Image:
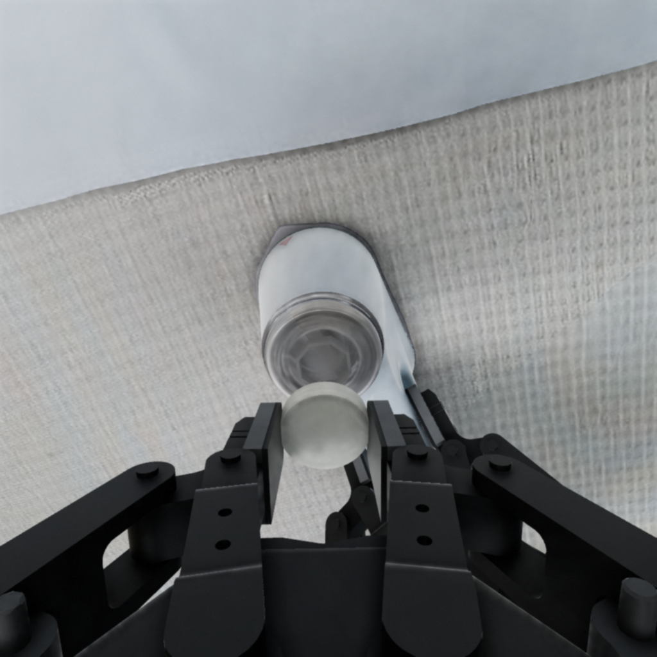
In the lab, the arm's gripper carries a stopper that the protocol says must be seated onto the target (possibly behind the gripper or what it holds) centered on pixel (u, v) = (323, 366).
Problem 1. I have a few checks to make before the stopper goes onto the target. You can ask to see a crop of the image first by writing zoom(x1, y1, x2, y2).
zoom(270, 280, 450, 460)
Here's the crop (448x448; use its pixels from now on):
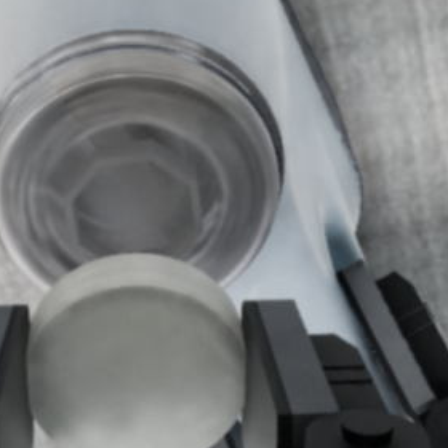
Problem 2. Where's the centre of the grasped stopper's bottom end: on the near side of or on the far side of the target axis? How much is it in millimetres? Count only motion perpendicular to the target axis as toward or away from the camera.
Near side, 1.7 mm
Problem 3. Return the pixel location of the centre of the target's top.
(133, 216)
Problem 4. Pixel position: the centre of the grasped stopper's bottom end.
(135, 347)
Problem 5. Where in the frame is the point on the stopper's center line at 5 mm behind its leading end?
(136, 368)
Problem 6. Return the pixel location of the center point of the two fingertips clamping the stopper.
(136, 389)
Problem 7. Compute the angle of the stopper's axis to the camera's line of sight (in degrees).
35 degrees
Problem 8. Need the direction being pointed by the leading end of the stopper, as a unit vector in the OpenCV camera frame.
[-0.02, -0.40, 0.92]
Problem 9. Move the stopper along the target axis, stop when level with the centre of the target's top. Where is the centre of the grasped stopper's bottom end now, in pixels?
(131, 207)
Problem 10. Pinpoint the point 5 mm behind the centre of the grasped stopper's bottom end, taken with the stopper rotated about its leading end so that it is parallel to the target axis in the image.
(136, 368)
